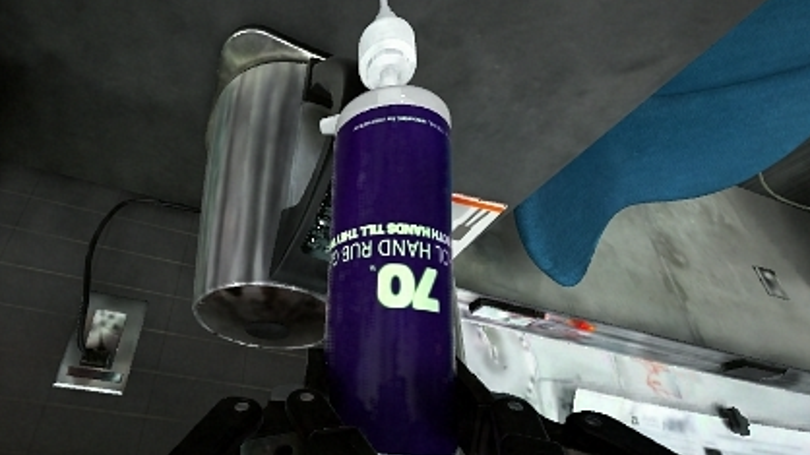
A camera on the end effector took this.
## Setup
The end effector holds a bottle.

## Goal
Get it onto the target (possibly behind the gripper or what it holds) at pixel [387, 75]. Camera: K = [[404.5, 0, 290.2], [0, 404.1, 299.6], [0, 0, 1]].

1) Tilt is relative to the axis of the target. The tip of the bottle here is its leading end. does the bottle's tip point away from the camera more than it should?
no
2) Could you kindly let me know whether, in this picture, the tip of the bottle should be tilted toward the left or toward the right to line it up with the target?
The tip should be tilted toward the left.
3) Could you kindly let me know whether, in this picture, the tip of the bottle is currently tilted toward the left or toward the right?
The tip is tilted toward the right.
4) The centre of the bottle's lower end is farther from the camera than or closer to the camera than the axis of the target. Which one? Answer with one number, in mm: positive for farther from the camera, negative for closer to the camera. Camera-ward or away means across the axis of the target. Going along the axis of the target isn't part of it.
-1.6
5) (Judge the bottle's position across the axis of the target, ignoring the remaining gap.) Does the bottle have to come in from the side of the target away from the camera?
No
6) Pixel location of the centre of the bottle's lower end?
(391, 120)
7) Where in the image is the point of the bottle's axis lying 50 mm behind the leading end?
(389, 228)
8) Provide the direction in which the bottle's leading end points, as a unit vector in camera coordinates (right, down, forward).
[0.07, -0.97, 0.24]
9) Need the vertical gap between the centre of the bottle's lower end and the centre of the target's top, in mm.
34.1 mm
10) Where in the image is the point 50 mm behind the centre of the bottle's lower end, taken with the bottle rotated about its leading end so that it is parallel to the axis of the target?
(396, 210)
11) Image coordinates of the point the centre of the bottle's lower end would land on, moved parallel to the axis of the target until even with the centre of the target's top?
(387, 72)
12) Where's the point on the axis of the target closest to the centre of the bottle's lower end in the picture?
(391, 124)
